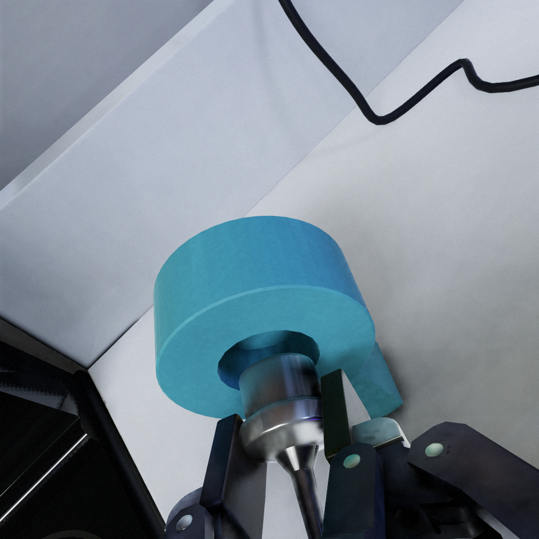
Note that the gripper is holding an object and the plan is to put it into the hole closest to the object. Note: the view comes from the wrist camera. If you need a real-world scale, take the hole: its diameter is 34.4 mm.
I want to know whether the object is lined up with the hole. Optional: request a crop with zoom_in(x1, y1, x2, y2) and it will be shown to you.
zoom_in(110, 259, 390, 539)
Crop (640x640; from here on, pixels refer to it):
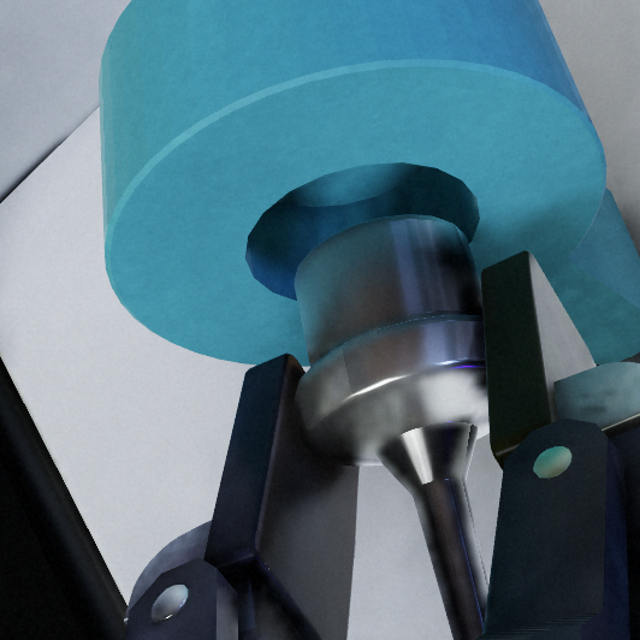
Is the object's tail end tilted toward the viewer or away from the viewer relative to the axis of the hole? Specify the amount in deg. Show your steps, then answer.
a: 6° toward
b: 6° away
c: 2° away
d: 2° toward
Leading end at x=380, y=258
30 mm back along its center line: x=432, y=463
If it were straight, that would be at x=427, y=456
The difference has a component of 9.3 px away from the viewer
At about 3.19 px/mm, that's 9.3 / 3.19 = 2.9 mm
Its tail end leans asin(2.9 / 30) = 6° that way, so its leading end points toward the viewer
Answer: b
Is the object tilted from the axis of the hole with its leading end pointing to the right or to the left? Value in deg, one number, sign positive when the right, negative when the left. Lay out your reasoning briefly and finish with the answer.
Leading end at x=380, y=258
30 mm back along its center line: x=432, y=463
If it were straight, that would be at x=427, y=456
The difference has a component of 3.6 px to the right
At about 7.81 px/mm, that's 3.6 / 7.81 = 0.5 mm
Its tail end leans asin(0.5 / 30) = 1° that way, so its leading end points to the left
Answer: -1
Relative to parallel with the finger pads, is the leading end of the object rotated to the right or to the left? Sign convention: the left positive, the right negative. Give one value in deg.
-1
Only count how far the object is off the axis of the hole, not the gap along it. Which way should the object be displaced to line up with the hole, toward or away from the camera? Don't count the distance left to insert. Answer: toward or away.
toward
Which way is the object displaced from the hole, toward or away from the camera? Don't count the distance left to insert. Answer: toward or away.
away
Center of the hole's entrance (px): x=364, y=238
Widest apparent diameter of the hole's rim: 237 px
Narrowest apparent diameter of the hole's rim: 133 px
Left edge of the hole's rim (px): x=247, y=266
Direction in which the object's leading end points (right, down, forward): [-0.22, -0.75, 0.62]
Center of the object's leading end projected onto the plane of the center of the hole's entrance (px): x=376, y=245
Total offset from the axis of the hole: 3.0 mm
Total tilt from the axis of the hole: 6°
